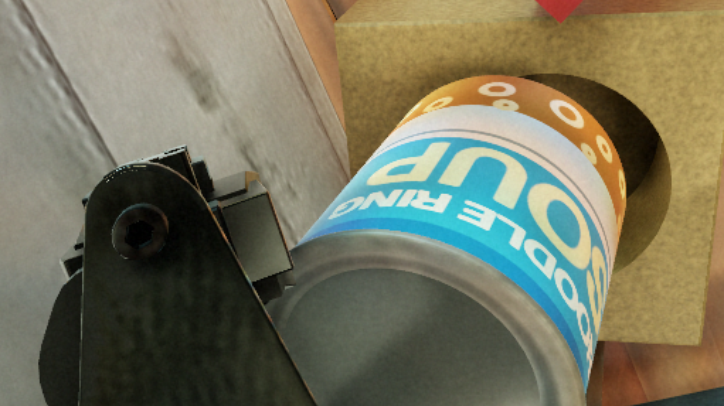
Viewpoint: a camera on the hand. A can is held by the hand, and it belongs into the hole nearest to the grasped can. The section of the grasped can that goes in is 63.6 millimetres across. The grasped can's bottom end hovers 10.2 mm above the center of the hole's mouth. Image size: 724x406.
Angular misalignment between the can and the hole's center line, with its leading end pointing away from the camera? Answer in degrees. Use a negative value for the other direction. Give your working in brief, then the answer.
If it were straight, the can would be seen about 26° from end-on
It's seen about 30° from end-on
Its tail end leans 30 - 26 = 4° away from the camera, so its leading end points towards the camera
So: -4
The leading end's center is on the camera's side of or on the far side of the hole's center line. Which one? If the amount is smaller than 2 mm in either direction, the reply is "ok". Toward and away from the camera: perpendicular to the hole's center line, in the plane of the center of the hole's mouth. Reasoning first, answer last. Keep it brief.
Leading end at x=500, y=190, hole at x=545, y=189
Gap along the axis ≈ 10.2 mm
Pushed straight in, it lands at x=504, y=174
Its miss has a component of 9.3 px towards the camera
Scale that way ≈ 3.31 px/mm
Offset = 9.3 / 3.31 = 2.8 mm
So: camera's side
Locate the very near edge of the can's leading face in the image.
x=514, y=76
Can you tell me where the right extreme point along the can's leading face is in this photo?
x=624, y=214
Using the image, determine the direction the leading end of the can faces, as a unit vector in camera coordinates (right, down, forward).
[0.35, -0.49, 0.80]
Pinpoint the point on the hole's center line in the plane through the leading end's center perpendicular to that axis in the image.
x=543, y=205
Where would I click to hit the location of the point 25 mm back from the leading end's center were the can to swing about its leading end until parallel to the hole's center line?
x=492, y=235
